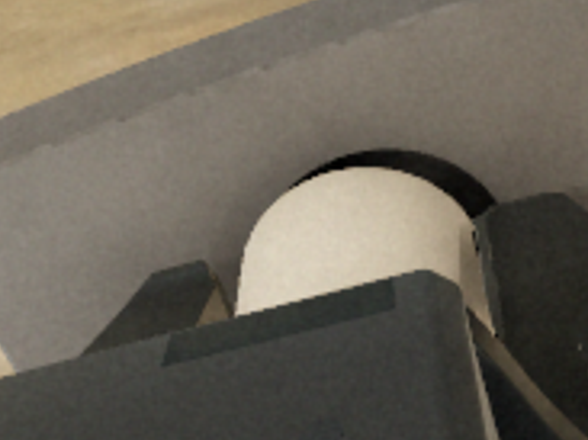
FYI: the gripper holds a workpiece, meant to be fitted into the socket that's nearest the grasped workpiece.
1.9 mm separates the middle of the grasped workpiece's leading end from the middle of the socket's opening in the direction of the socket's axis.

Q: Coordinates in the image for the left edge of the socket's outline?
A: (256, 274)
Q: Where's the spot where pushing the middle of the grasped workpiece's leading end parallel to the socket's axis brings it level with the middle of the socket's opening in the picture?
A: (363, 266)
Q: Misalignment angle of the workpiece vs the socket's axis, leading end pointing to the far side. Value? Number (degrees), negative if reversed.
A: -1
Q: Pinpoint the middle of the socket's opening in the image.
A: (384, 266)
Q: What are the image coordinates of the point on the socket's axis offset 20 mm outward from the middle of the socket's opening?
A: (392, 356)
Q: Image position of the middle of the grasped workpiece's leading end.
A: (363, 273)
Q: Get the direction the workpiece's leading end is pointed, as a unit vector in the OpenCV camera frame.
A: [-0.07, -0.53, 0.84]
